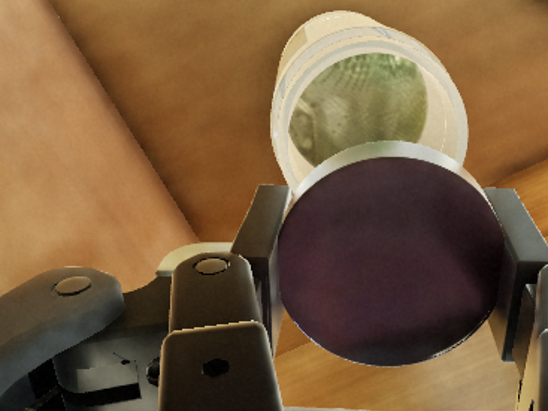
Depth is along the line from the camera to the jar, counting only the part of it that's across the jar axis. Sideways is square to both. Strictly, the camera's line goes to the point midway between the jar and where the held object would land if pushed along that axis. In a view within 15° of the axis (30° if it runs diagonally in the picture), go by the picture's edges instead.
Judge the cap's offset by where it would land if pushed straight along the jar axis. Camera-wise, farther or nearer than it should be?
Farther

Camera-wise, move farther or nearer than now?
Nearer

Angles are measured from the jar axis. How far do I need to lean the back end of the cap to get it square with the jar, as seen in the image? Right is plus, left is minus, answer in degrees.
6°

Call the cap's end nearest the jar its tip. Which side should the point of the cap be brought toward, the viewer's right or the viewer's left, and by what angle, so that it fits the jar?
The viewer's left, 6°

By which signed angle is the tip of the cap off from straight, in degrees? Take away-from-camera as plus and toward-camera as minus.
+3°
